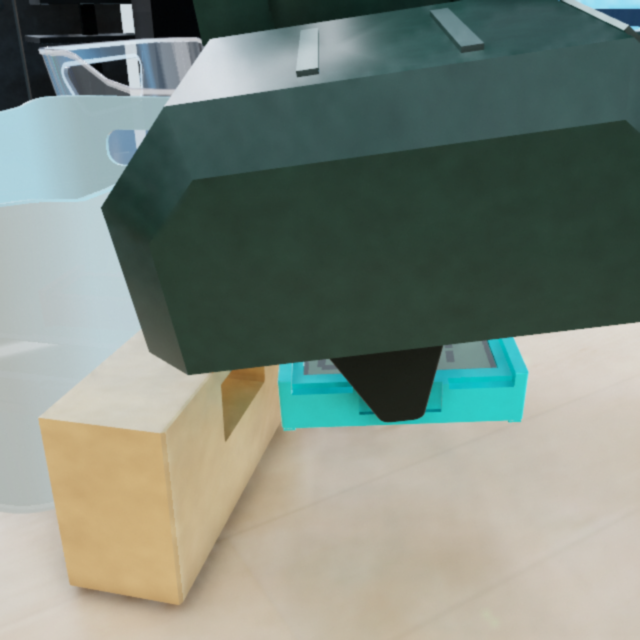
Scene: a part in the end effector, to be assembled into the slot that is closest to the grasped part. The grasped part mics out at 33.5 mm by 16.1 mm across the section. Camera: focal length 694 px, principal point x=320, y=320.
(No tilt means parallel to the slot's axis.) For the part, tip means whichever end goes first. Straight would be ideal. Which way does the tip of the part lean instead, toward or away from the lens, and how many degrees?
Toward the lens, 10°
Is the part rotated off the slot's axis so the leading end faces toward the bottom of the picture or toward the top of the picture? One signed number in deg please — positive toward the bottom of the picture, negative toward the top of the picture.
+8
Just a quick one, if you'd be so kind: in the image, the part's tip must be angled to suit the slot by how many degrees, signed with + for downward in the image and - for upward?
-8°
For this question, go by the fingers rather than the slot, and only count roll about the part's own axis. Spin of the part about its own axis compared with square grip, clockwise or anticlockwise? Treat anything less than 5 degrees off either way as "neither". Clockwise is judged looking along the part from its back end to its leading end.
neither
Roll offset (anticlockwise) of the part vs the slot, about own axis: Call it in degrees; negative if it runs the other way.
+9
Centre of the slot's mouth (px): x=245, y=382
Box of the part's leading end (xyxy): [277, 312, 287, 432]
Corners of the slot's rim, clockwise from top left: x=262, y=329, x=264, y=381, x=224, y=443, x=220, y=384
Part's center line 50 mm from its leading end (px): x=465, y=362
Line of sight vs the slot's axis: 72 degrees
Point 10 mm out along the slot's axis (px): x=280, y=386
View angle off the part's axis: 85 degrees
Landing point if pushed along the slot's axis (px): x=250, y=365
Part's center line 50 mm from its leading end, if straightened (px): x=467, y=388
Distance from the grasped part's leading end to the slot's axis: 5.8 mm
